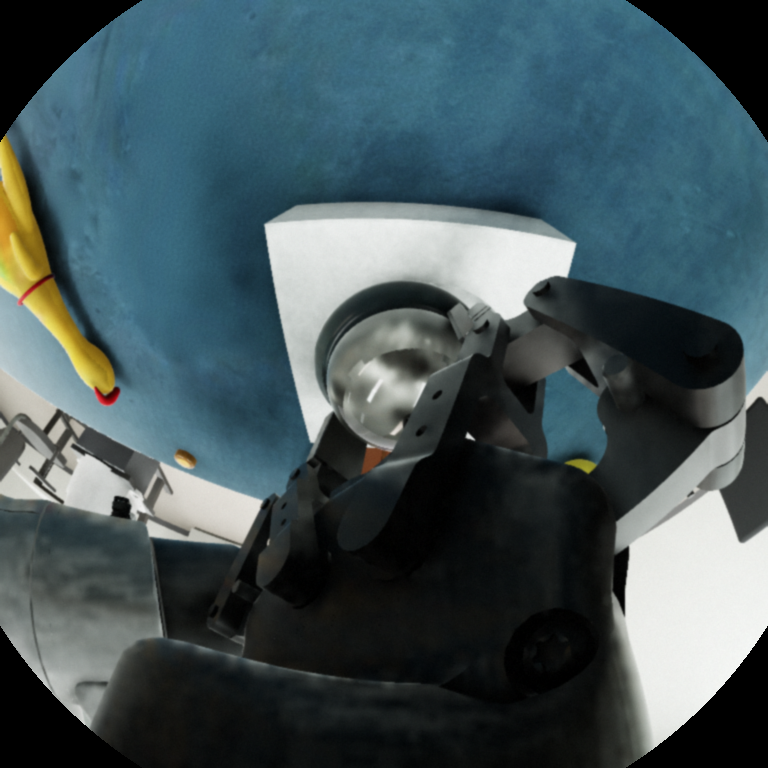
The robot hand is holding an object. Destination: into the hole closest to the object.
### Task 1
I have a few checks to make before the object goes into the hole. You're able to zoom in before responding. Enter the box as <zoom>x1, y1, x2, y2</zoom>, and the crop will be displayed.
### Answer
<zoom>180, 160, 540, 520</zoom>
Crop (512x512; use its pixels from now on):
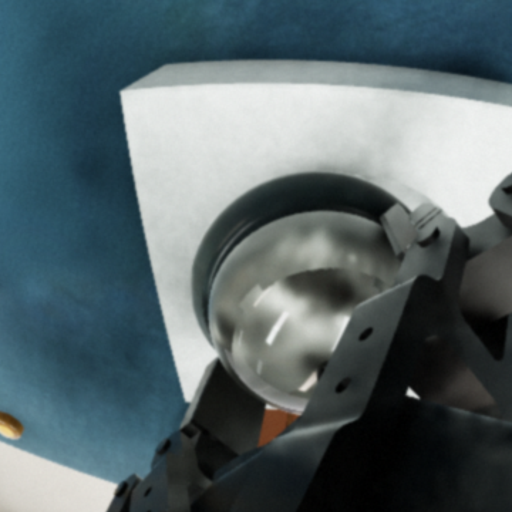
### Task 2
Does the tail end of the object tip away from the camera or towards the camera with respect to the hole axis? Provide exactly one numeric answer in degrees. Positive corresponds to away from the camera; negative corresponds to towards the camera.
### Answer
-8
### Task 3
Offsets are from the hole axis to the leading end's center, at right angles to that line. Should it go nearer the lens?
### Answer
No
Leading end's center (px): [314, 290]
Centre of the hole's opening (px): [351, 285]
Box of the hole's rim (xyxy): [233, 174, 468, 365]
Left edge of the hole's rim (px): [233, 285]
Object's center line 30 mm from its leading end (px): [324, 345]
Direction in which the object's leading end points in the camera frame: [-0.04, -0.56, 0.83]
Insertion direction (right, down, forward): [0.08, -0.67, 0.74]
